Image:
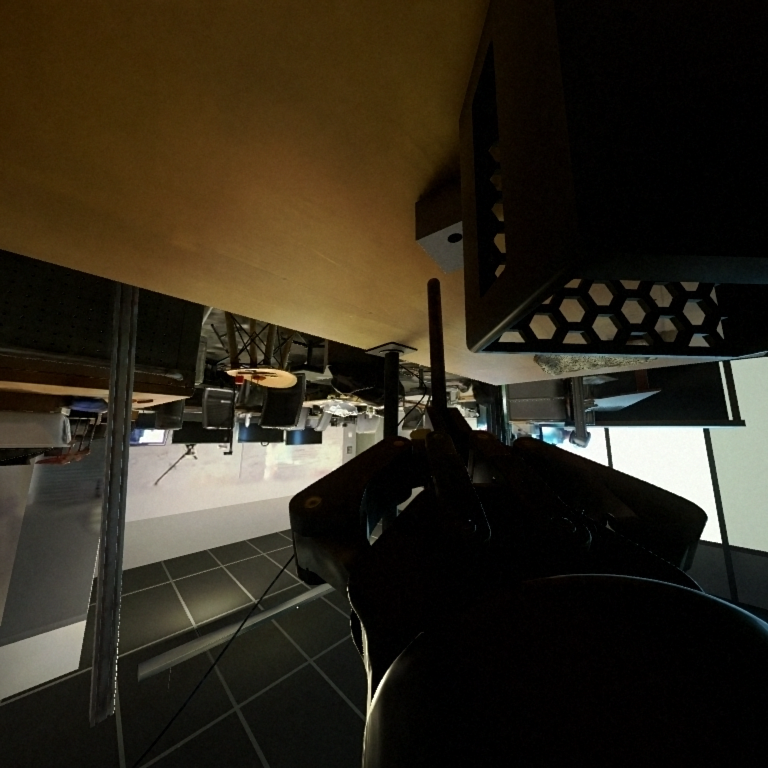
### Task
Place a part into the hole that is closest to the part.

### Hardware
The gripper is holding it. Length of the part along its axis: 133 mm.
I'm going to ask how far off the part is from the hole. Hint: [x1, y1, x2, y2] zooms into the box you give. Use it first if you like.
[400, 230, 510, 340]
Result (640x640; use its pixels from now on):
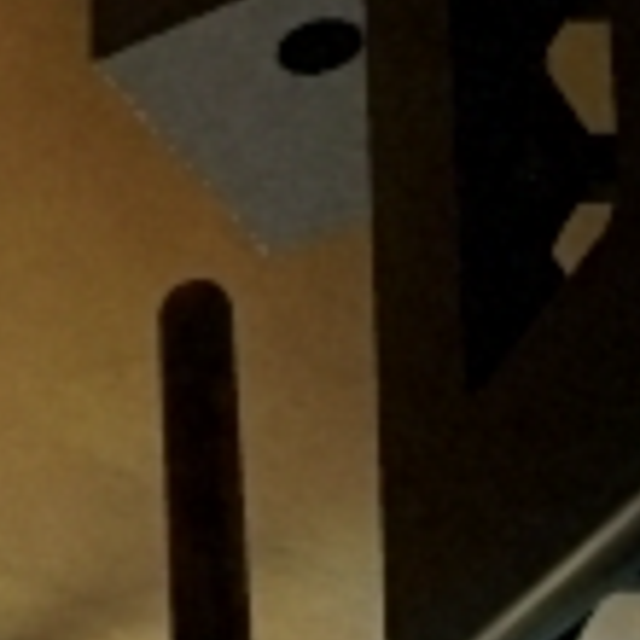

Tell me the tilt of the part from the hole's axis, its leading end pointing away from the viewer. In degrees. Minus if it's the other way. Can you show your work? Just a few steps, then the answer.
Leading end at (194, 296)
30 mm back along its center line: (205, 507)
If it were straight, that would be at (198, 525)
The difference has a component of 14.0 px toward the viewer
At about 3.23 px/mm, that's 14.0 / 3.23 = 4.3 mm
Its tail end leans asin(4.3 / 30) = 8° that way, so its leading end points away from the viewer
Answer: 8

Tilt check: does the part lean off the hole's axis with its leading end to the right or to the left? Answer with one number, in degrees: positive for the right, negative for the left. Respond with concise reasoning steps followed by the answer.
Leading end at (194, 296)
30 mm back along its center line: (205, 507)
If it were straight, that would be at (198, 525)
The difference has a component of 8.6 px to the right
At about 8.45 px/mm, that's 8.6 / 8.45 = 1.0 mm
Its tail end leans asin(1.0 / 30) = 2° that way, so its leading end points to the left
Answer: -2

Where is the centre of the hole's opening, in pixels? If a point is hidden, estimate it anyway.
(319, 47)

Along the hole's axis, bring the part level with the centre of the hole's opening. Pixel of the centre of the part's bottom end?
(191, 59)

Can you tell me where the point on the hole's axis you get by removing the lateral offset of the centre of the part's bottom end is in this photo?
(326, 287)
